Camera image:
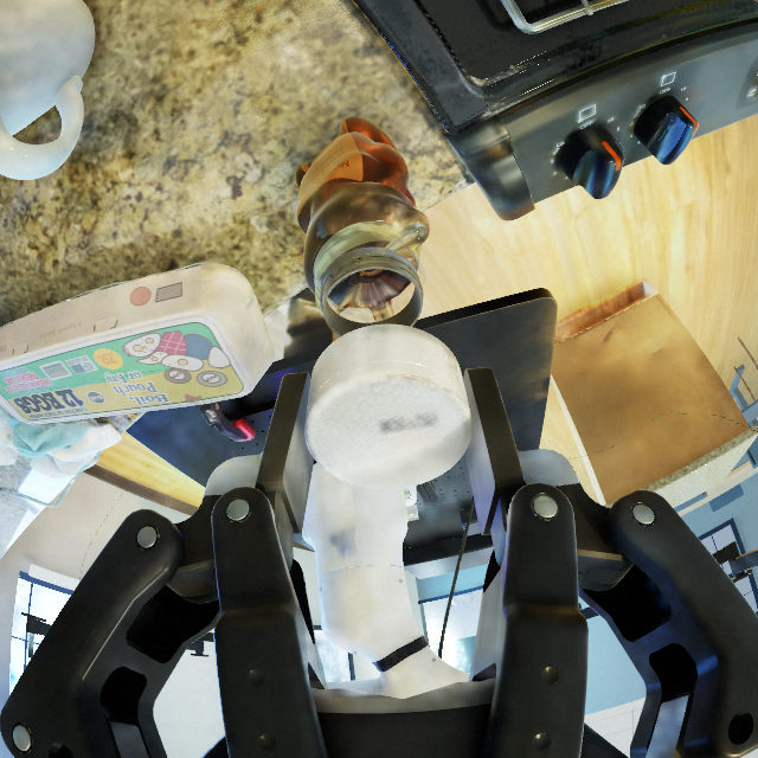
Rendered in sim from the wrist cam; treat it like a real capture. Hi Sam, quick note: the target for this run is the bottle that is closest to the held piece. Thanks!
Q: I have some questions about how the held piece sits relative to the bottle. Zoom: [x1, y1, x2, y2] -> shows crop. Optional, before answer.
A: [200, 180, 540, 520]
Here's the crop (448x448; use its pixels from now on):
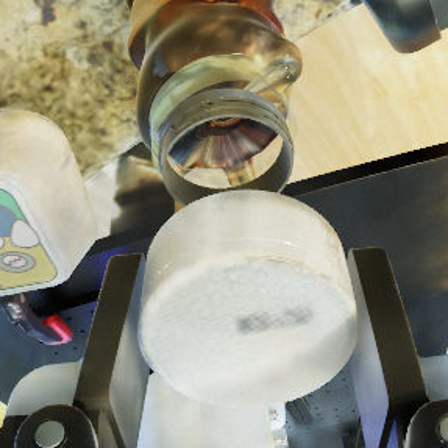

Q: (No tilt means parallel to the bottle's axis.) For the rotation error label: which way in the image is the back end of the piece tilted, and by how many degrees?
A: Left, 4°

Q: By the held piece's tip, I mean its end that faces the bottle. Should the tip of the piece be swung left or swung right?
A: It should be swung left.

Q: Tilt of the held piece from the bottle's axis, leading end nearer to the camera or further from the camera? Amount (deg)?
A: Further, 13 degrees
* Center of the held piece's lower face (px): [245, 276]
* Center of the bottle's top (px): [228, 169]
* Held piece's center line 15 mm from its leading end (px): [248, 328]
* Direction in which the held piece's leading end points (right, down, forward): [-0.01, -0.61, 0.79]
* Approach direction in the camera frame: [-0.11, -0.77, 0.63]
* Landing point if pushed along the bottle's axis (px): [228, 170]
